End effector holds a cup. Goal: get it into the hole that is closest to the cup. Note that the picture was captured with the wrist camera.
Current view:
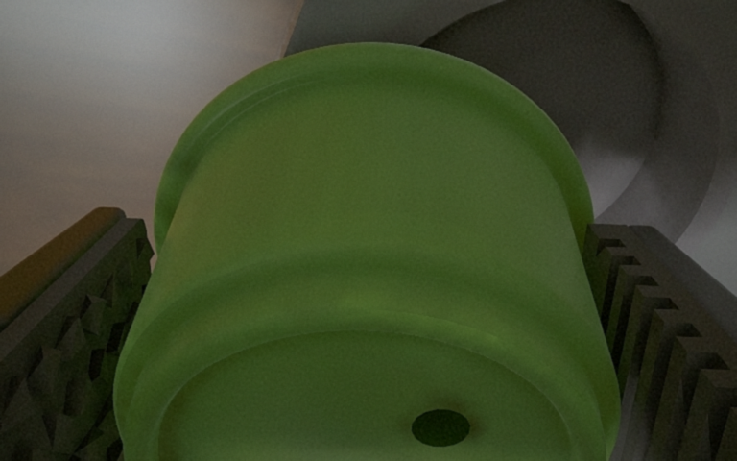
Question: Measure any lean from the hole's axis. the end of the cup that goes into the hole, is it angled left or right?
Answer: right
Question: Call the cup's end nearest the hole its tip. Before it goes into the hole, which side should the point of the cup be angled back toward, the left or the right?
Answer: It should be angled back toward the left.
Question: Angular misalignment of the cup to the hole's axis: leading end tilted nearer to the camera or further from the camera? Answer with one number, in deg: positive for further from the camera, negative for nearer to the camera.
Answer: -1
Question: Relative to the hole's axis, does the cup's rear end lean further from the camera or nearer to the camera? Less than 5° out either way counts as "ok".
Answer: ok
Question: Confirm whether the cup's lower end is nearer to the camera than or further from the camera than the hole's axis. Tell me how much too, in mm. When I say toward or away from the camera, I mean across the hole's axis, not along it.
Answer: Nearer, 9.0 mm
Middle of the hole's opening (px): [531, 183]
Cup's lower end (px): [372, 248]
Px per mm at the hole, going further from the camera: 5.9
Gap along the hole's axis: 17.8 mm
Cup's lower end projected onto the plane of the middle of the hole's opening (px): [366, 177]
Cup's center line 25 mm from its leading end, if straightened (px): [385, 414]
